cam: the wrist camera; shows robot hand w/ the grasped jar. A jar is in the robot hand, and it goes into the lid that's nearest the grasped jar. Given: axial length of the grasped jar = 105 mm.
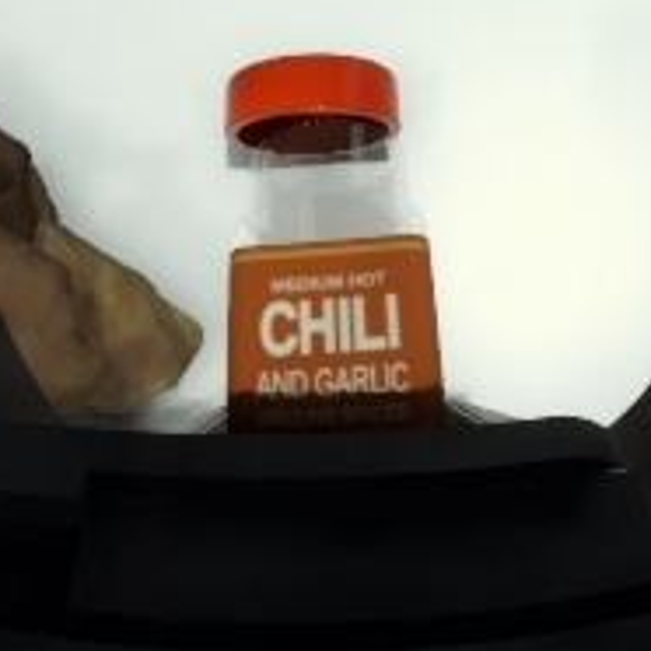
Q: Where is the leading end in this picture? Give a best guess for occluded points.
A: (329,161)

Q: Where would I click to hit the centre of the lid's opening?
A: (312,134)

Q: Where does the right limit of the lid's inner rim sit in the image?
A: (390,131)

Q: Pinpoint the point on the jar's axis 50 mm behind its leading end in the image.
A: (337,357)

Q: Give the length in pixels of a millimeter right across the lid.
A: 4.0

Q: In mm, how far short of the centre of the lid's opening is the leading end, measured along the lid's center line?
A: 6.9 mm

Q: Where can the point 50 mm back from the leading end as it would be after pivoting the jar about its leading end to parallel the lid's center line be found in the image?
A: (335,365)

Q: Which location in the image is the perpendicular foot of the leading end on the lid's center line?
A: (313,161)

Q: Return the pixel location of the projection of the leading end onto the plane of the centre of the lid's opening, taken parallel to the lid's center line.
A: (328,134)

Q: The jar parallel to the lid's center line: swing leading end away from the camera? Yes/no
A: no

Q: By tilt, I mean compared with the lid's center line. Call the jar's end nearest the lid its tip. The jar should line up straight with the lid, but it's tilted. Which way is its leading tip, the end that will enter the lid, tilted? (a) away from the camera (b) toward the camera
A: a

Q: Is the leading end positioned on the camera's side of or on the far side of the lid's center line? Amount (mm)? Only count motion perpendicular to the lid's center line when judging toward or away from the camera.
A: Hard to tell from this view: probably between 11.0 mm to the camera's side and 3.0 mm to the far side. I'd look again from closer, or from another side.

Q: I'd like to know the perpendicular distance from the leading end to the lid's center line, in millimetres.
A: 3.9 mm
